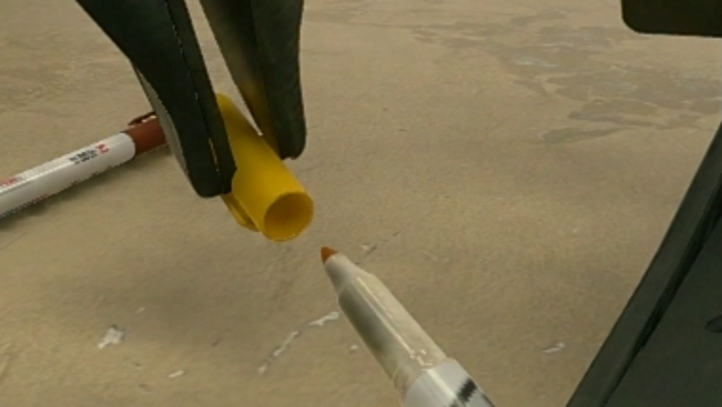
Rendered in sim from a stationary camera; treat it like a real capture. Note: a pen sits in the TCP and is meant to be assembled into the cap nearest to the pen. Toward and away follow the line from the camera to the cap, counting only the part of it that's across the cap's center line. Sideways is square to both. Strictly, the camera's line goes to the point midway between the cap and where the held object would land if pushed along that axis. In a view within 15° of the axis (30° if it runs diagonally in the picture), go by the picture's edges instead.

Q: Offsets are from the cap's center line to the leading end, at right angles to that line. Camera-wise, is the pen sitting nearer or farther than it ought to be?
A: farther
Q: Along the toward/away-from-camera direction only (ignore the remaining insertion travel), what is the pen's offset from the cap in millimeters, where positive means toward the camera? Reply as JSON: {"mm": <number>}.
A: {"mm": -2.6}
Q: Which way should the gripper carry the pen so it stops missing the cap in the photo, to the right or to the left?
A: It should carry it to the left.
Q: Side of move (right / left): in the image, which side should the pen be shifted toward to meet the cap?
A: Left
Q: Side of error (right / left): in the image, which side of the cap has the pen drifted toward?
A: Right
